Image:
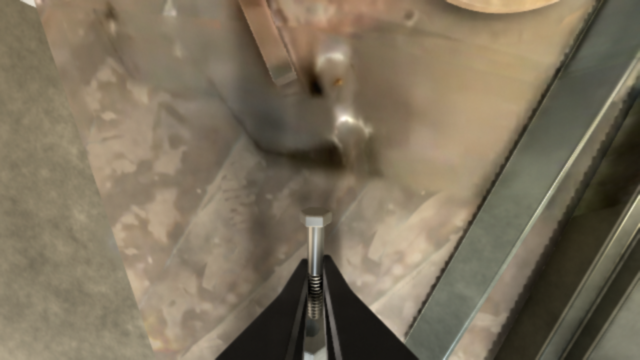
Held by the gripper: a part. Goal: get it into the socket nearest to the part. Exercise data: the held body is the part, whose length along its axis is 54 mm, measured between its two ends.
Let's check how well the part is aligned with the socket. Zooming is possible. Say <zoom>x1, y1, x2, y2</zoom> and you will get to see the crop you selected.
<zoom>270, 240, 390, 360</zoom>
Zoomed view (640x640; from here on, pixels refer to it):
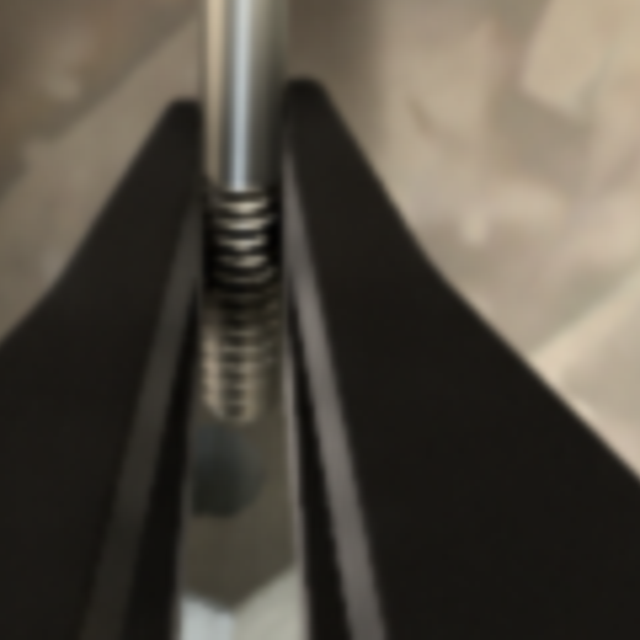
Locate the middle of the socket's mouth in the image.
[209, 469]
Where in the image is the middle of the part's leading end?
[243, 393]
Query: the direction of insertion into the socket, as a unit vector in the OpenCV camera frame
[-0.09, 0.98, 0.18]
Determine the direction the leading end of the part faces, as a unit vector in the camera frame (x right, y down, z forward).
[0.00, 0.98, 0.19]
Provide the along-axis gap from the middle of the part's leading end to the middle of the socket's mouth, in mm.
8.3
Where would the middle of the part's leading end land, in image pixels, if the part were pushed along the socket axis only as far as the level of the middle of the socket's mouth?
[235, 469]
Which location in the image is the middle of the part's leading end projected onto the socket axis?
[217, 393]
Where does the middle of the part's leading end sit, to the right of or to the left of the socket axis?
right
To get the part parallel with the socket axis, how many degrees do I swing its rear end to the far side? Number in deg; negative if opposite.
+1
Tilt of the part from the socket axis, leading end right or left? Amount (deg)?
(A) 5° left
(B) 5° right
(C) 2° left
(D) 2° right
B
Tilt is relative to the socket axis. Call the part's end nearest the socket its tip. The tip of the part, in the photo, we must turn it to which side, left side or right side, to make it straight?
left
